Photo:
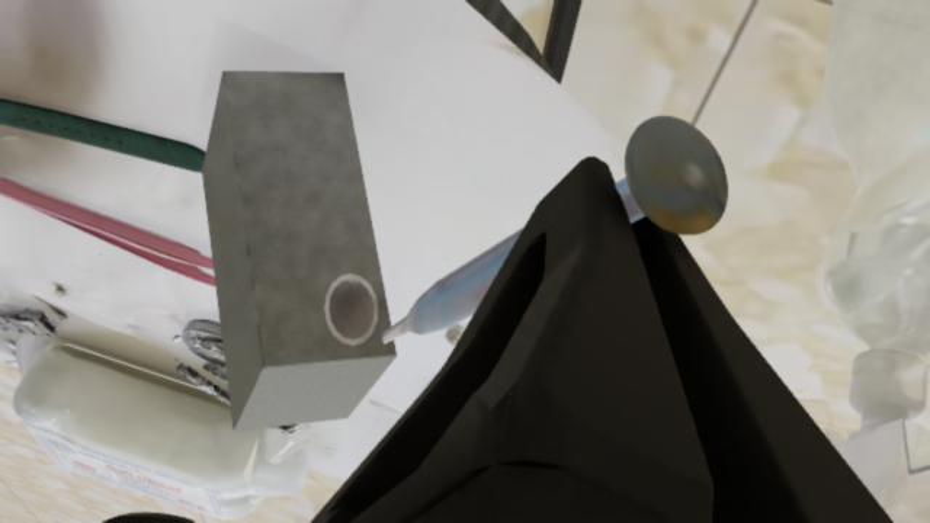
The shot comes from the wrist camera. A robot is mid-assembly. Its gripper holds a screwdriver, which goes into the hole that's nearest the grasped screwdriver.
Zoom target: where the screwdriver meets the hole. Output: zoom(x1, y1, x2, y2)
zoom(280, 270, 520, 510)
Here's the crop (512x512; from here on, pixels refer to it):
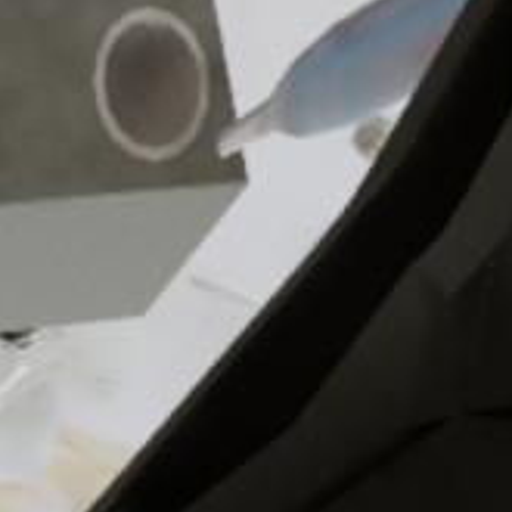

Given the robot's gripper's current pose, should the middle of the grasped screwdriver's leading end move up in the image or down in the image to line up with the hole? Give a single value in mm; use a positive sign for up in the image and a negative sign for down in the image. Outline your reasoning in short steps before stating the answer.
Leading end at (221, 144), hole at (152, 82)
Gap along the axis ≈ 11.5 mm
Pushed straight in, it lands at (195, 180)
Its miss has a component of 92.3 px down in the image
Scale that way ≈ 8.38 px/mm
Offset = 92.3 / 8.38 = 11.0 mm
=> 11.0

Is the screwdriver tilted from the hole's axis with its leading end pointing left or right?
Left

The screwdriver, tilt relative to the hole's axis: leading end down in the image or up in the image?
Up
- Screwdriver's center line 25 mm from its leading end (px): (315, 93)
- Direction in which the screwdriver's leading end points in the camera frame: [-0.43, 0.26, 0.86]
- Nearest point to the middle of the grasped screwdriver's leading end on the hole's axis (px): (176, 42)
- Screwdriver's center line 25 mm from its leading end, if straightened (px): (288, 53)
